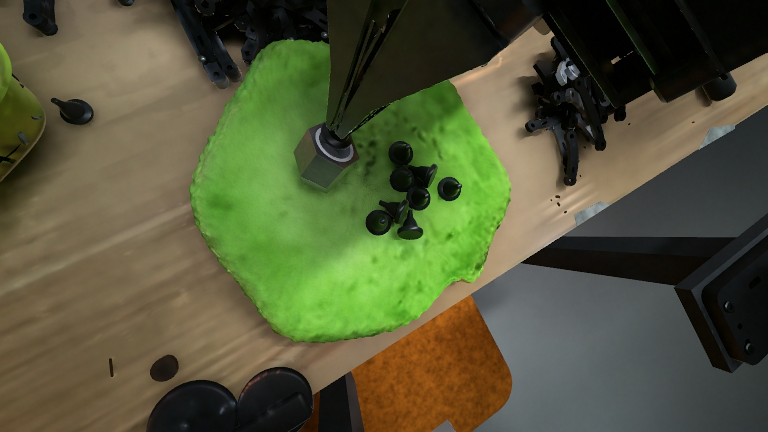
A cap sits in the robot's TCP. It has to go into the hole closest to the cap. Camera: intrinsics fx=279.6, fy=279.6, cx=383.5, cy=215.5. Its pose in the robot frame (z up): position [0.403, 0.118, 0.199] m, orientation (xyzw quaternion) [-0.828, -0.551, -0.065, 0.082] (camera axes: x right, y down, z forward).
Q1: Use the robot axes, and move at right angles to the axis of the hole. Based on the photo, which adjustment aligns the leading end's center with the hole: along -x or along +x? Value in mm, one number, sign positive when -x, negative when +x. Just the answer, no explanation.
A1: -1.9
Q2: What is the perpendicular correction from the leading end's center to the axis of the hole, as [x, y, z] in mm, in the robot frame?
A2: [1.9, 0.7, 0.0]
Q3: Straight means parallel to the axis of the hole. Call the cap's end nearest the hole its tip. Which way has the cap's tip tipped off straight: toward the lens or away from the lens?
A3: Away from the lens, by 5°.
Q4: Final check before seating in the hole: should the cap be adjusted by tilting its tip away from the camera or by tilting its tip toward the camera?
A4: It should be adjusted by tilting its tip 5° toward the camera.
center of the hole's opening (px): (335, 143)
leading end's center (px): (335, 137)
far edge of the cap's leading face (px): (341, 128)
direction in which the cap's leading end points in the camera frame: [-0.55, 0.39, 0.74]
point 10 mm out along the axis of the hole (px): (345, 130)
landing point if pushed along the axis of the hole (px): (332, 140)
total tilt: 5°
